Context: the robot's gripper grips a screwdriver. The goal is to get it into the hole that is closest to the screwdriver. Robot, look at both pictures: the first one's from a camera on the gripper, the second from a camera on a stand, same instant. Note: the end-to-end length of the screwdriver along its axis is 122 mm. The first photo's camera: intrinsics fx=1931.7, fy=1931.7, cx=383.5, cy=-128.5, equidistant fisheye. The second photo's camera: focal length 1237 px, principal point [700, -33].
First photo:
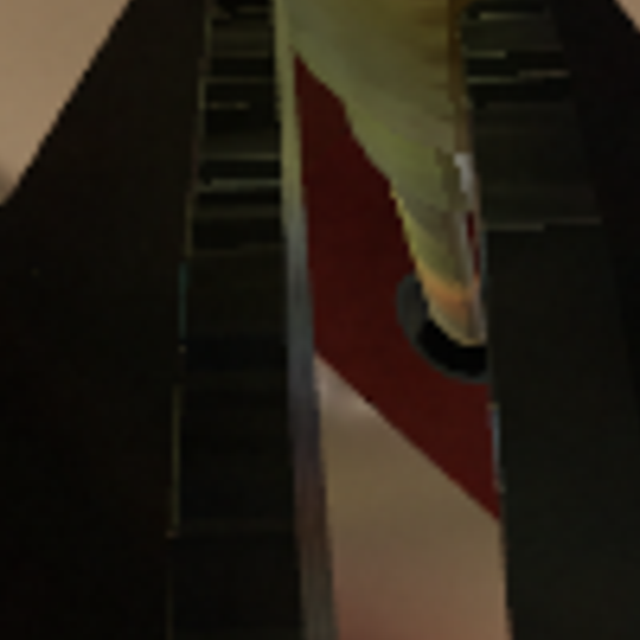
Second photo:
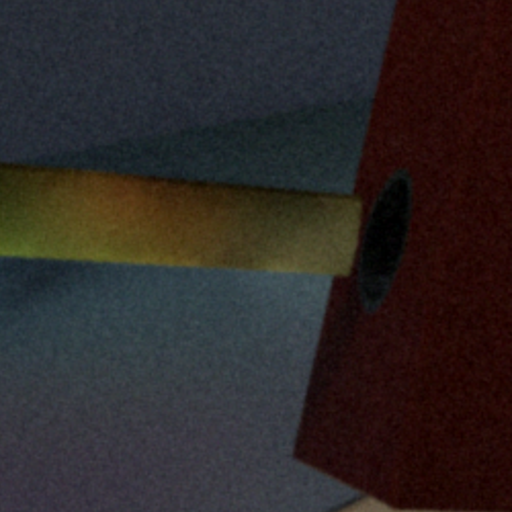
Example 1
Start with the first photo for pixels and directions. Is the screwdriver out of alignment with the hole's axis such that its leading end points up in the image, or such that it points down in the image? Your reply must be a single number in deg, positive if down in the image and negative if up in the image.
+6

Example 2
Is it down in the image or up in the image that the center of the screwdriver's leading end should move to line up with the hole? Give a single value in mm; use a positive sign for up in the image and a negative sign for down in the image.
0

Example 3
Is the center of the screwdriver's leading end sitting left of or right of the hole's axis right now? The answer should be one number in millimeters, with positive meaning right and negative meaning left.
0

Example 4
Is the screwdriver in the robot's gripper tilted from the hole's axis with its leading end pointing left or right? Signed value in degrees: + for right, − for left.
+1

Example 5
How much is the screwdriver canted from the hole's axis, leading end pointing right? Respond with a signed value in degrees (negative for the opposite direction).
+1
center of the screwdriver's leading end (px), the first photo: [457, 316]
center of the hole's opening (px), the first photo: [454, 323]
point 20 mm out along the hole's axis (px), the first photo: [449, 296]
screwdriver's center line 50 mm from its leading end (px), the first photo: [423, 149]
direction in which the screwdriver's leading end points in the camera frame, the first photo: [0.08, 0.42, 0.90]
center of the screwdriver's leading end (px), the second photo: [357, 235]
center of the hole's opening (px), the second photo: [384, 239]
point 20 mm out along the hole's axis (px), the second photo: [136, 195]
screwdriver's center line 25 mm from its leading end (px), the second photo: [19, 207]
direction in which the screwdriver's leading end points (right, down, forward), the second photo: [0.81, 0.20, 0.55]
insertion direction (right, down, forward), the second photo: [0.76, 0.29, 0.58]
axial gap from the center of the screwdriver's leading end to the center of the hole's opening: 2 mm
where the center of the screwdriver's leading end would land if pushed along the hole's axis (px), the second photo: [381, 239]
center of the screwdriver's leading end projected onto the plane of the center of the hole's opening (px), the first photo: [457, 318]
